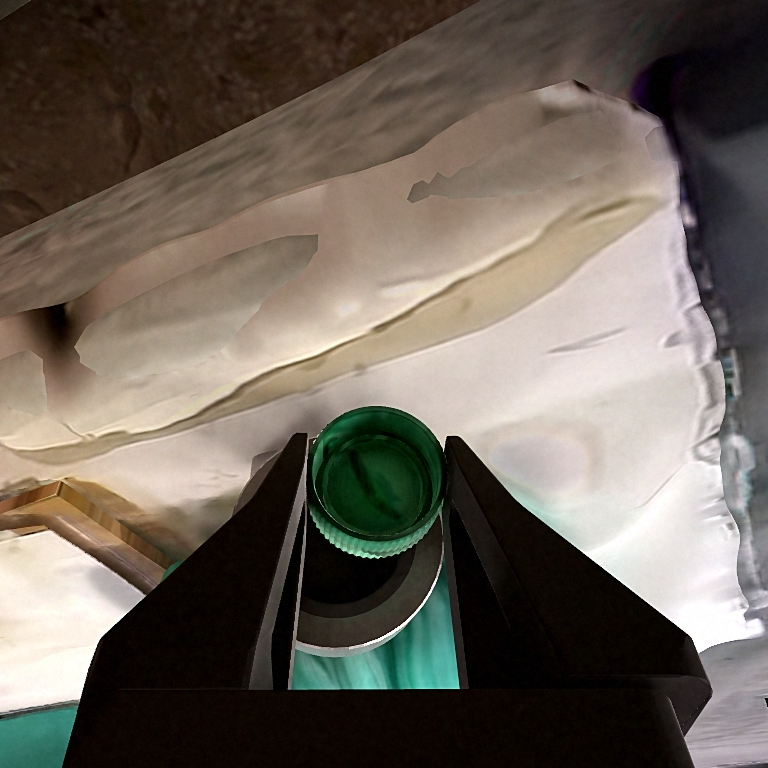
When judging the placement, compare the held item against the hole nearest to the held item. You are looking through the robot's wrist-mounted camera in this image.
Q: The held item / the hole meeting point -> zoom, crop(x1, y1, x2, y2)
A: crop(190, 310, 560, 680)
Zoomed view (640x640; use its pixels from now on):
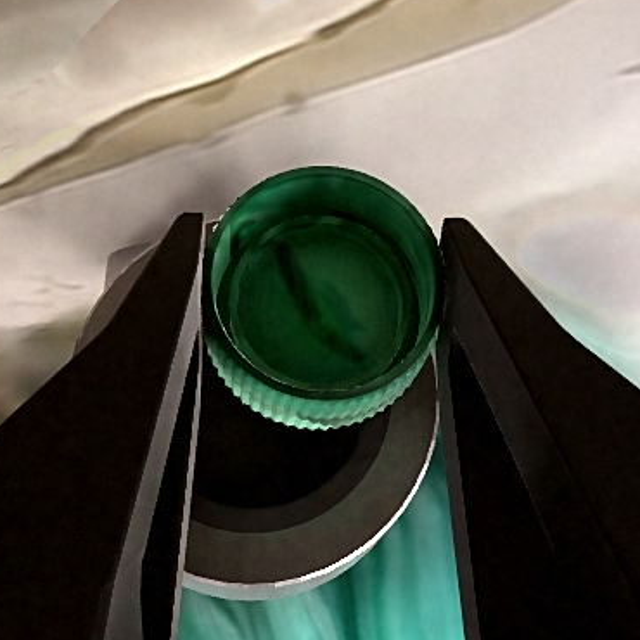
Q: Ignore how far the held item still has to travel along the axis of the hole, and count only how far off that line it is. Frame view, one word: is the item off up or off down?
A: up
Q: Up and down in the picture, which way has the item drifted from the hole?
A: Up
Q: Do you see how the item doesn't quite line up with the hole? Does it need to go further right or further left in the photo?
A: It needs to go further left.
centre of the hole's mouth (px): x=254, y=389
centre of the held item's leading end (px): x=317, y=315
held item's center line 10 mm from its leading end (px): x=321, y=294
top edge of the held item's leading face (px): x=317, y=207
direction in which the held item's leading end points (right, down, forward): [-0.07, 0.41, 0.91]
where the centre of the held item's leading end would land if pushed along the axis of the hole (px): x=312, y=340
